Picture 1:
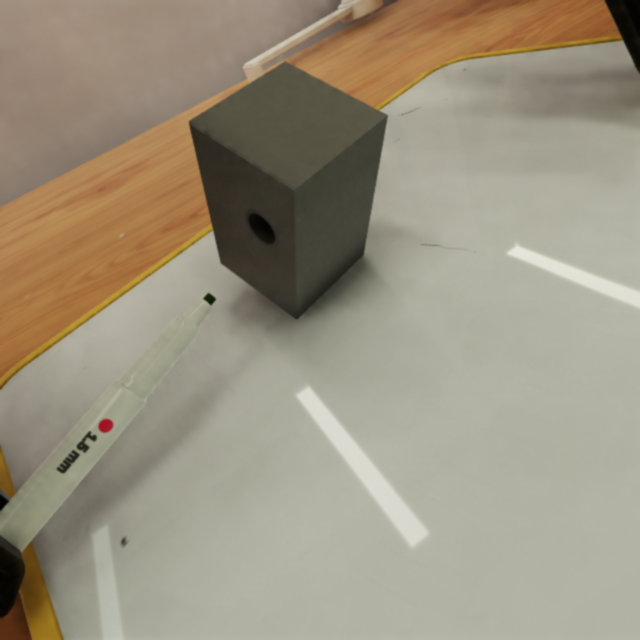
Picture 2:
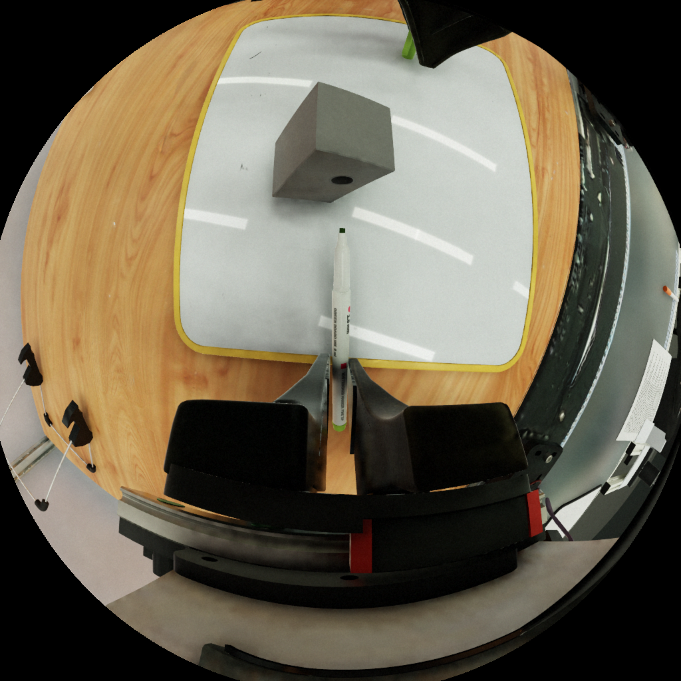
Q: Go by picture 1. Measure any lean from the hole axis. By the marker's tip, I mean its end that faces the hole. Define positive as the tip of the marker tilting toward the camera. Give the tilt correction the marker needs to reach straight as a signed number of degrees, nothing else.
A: -6

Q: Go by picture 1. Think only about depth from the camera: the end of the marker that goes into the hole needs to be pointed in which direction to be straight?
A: Away from the camera

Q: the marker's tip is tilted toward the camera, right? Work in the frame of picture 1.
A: yes

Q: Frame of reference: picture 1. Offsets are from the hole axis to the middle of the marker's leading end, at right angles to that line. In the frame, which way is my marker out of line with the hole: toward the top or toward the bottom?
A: bottom

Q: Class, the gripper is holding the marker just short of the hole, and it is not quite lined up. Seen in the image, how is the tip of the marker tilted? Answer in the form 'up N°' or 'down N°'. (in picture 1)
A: up 9°

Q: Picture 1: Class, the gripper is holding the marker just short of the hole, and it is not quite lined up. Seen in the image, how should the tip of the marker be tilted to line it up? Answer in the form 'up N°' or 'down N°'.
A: down 9°

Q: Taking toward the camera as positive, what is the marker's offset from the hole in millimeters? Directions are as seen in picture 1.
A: -2.9 mm

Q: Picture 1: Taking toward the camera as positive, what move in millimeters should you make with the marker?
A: 2.9 mm
